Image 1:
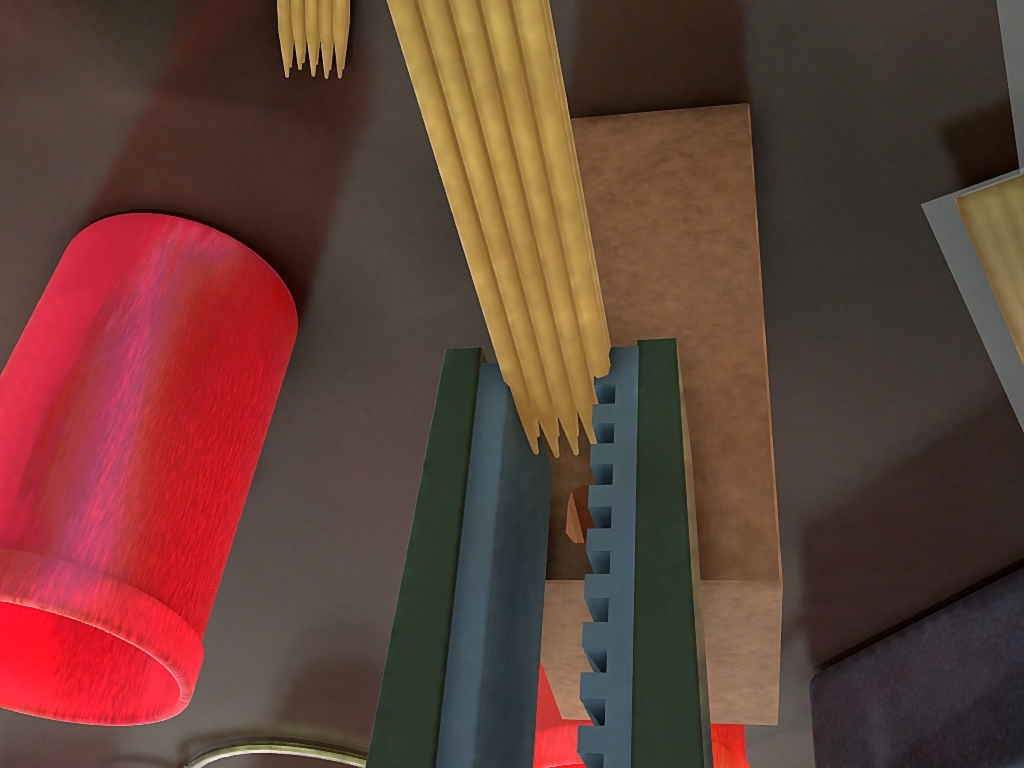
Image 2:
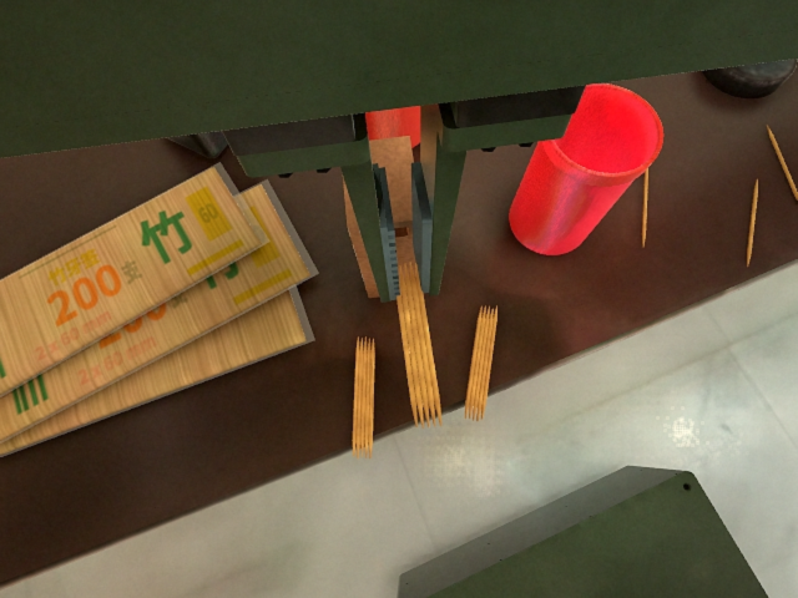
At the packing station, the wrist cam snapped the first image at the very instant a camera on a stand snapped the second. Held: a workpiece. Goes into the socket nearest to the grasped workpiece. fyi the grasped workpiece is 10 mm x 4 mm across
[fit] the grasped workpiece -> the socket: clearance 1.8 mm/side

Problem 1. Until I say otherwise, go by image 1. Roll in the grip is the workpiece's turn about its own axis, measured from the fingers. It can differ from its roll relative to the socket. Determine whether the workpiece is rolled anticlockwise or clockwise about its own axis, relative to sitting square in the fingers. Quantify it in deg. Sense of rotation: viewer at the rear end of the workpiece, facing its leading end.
1° anticlockwise

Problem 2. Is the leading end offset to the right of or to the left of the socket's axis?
Left

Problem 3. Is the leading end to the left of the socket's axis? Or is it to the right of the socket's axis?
Left

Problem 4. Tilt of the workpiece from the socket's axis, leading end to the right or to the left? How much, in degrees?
1° right

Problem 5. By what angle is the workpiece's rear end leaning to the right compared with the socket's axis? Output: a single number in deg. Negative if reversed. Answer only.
-1

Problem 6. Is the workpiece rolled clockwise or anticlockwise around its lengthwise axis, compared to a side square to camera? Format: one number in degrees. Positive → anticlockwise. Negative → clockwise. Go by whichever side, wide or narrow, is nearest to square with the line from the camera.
-14
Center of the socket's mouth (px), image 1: (627, 513)
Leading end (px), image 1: (577, 448)
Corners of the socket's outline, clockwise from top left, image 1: (569, 485), (689, 483), (689, 542), (564, 543)
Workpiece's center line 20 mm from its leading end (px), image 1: (545, 315)
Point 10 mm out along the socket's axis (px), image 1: (618, 461)
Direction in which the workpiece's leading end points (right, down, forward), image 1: [0.19, 0.63, 0.76]
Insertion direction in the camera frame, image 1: [0.18, 0.63, 0.76]
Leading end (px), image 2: (404, 263)
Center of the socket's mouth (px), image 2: (391, 233)
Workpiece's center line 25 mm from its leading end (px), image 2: (413, 325)
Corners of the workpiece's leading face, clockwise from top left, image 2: (393, 263), (416, 260), (416, 263), (393, 266)
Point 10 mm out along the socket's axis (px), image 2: (394, 256)
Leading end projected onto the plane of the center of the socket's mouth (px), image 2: (400, 231)
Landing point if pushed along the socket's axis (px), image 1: (593, 520)
